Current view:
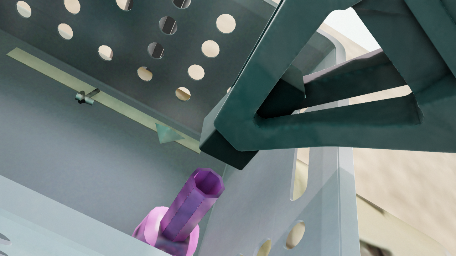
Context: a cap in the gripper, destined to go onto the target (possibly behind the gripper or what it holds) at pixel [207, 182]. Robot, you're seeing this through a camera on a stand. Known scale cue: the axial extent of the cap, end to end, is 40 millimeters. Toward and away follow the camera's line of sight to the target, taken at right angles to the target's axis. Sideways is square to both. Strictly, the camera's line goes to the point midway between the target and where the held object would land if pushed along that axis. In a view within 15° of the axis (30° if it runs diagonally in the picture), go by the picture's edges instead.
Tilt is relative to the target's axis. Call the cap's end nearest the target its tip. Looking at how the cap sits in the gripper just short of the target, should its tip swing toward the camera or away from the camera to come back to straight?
Its tip should swing 4.2° away from the camera.
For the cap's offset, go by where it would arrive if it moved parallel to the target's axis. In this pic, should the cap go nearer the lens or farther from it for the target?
Nearer
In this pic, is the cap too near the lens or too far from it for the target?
Too far
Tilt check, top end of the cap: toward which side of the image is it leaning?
Right
